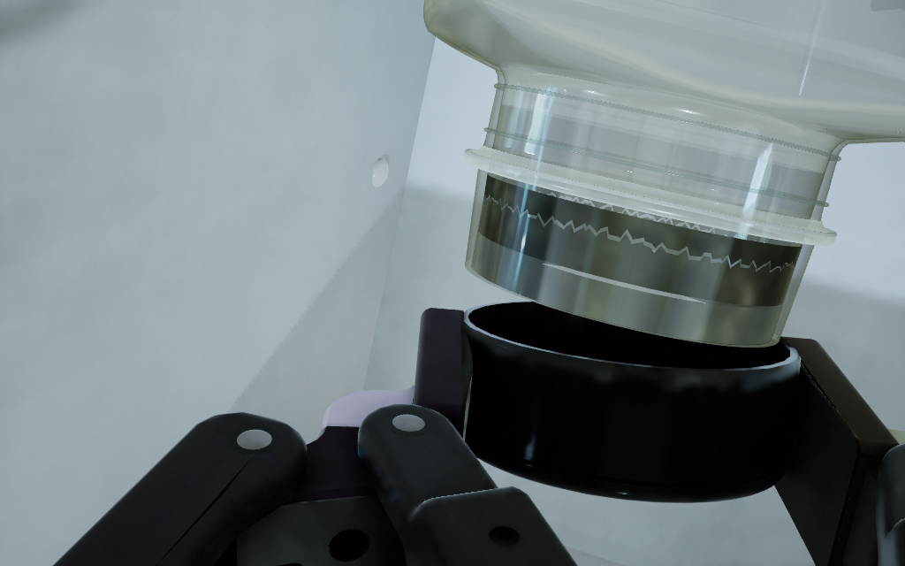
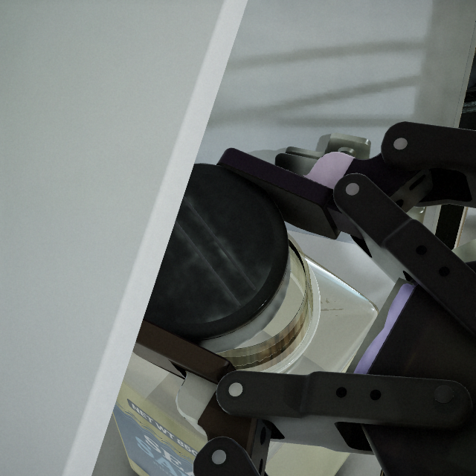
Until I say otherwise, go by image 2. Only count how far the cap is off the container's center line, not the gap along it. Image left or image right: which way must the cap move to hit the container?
Image right

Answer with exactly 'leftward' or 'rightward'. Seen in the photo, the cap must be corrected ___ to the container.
rightward

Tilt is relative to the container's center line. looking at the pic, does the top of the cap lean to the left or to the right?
left

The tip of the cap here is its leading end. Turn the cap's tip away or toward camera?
toward

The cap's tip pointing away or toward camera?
away

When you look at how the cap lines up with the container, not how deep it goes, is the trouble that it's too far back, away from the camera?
Yes
